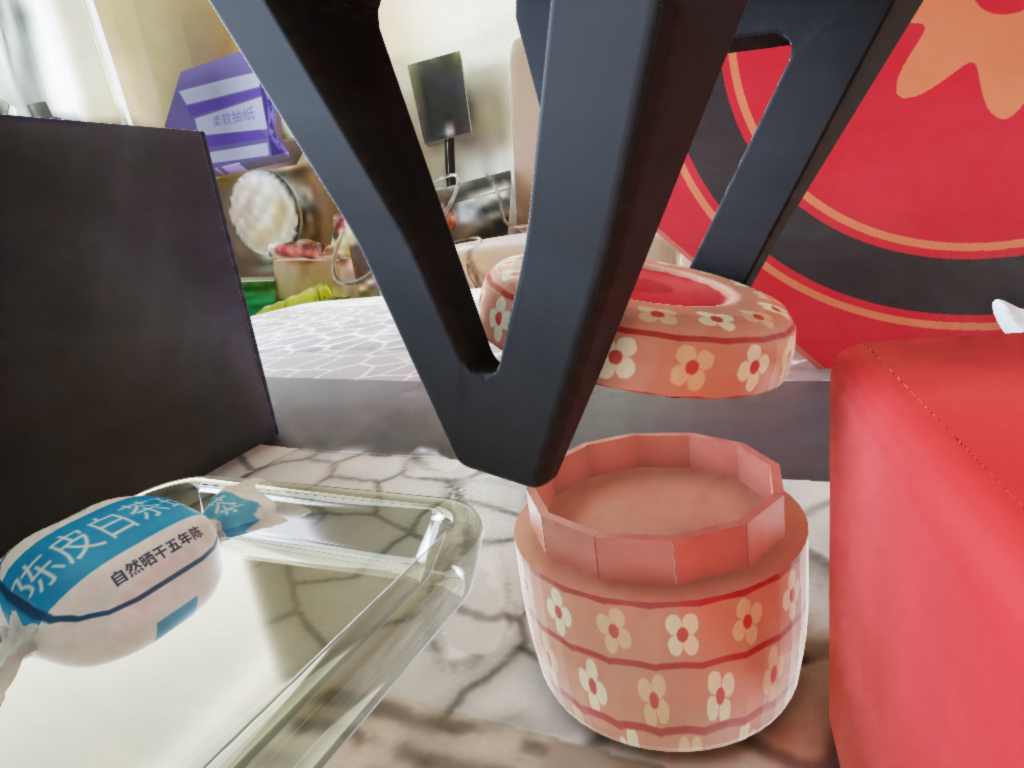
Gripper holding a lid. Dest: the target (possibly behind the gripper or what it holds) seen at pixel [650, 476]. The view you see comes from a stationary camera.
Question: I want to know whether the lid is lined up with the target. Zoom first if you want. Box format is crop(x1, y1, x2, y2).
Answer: crop(490, 210, 1010, 730)
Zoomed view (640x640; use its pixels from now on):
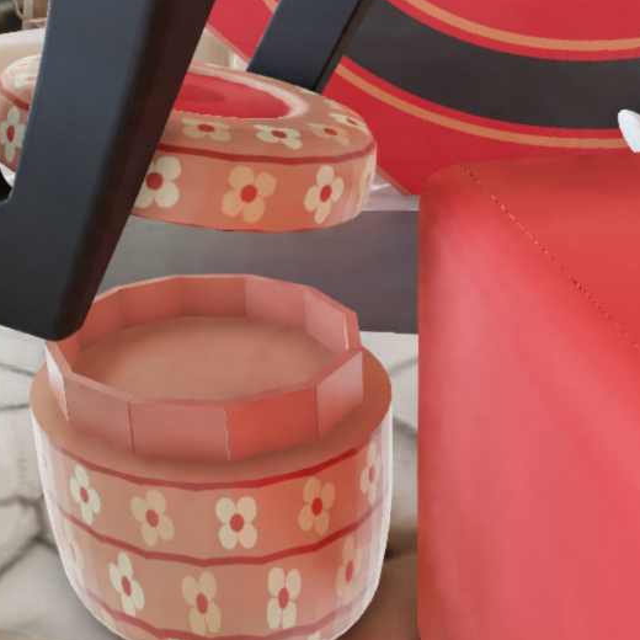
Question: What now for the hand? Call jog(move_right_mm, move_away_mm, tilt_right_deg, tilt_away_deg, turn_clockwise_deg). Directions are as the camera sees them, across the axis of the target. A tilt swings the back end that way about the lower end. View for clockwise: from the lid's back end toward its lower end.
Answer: jog(1.7, -0.3, -15, 4, 0)
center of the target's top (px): (197, 327)
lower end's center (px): (169, 156)
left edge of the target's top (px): (46, 335)
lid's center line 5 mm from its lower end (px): (177, 116)
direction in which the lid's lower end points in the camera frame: [-0.12, 0.92, 0.37]
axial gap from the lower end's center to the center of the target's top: 22.7 mm
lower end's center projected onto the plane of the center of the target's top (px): (183, 327)
